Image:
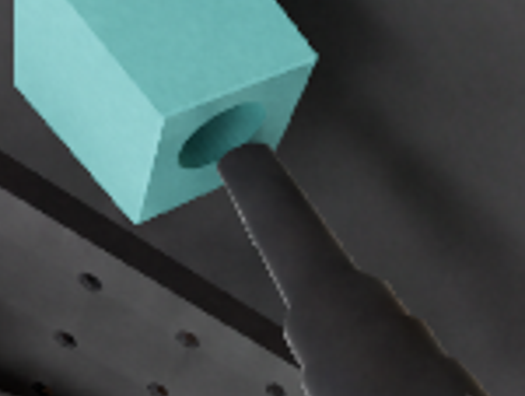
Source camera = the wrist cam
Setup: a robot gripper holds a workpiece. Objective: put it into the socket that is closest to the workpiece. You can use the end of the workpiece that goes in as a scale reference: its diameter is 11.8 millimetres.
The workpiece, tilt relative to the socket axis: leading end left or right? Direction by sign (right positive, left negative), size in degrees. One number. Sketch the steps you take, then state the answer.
Leading end at (245, 160)
30 mm back along its center line: (337, 312)
If it were straight, that would be at (361, 305)
The difference has a component of 22.3 px left
At about 5.63 px/mm, that's 22.3 / 5.63 = 4.0 mm
Its tail end leans asin(4.0 / 30) = 8° that way, so its leading end points right
=> 8
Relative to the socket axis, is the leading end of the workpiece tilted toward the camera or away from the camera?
away
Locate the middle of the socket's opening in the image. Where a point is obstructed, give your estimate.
(222, 136)
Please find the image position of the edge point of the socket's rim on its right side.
(265, 106)
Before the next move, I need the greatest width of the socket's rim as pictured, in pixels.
104 px
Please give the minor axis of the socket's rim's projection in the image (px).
40 px
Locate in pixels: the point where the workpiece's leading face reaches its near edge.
(235, 146)
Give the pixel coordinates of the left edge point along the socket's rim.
(179, 166)
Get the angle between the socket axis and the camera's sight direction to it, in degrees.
71°
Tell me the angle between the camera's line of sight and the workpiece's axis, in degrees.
62°
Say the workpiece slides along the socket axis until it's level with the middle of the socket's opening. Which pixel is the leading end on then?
(225, 135)
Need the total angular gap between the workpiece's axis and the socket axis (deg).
13°
